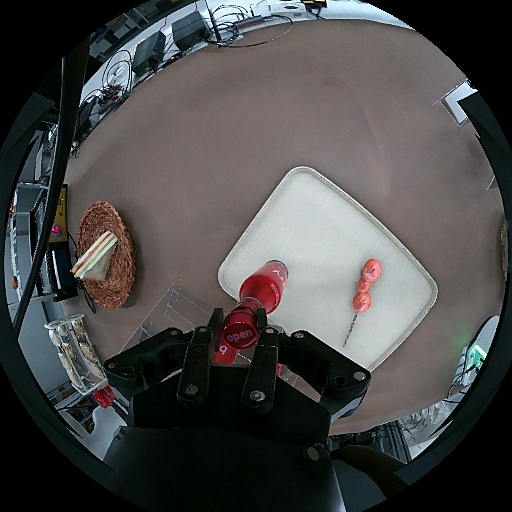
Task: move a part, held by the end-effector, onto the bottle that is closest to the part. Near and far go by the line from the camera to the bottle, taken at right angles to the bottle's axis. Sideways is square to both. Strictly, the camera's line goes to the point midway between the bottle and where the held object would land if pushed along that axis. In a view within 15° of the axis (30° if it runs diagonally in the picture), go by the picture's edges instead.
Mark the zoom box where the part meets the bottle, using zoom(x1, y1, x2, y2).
zoom(190, 280, 290, 380)
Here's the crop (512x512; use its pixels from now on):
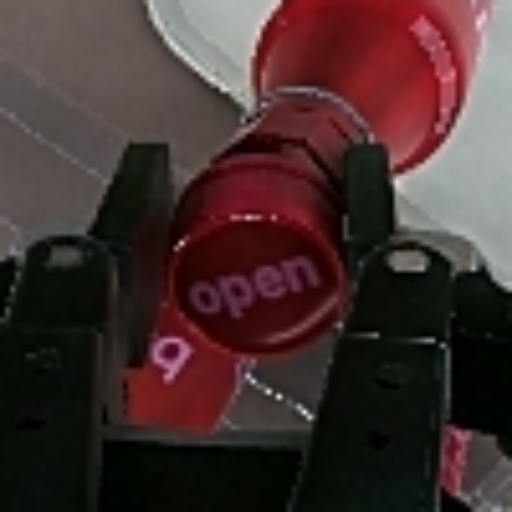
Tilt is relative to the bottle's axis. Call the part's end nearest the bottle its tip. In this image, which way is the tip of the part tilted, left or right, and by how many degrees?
Left, 13.9 degrees
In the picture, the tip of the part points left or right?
left
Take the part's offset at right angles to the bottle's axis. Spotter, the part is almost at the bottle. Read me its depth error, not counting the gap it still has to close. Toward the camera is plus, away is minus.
-4.7 mm
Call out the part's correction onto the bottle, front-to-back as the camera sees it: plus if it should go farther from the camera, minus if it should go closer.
-4.7 mm
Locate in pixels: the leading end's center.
(260, 233)
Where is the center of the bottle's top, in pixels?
(274, 196)
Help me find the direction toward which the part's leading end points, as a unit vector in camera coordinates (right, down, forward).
[-0.02, -0.16, 0.99]
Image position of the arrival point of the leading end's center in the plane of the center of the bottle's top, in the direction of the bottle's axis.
(268, 221)
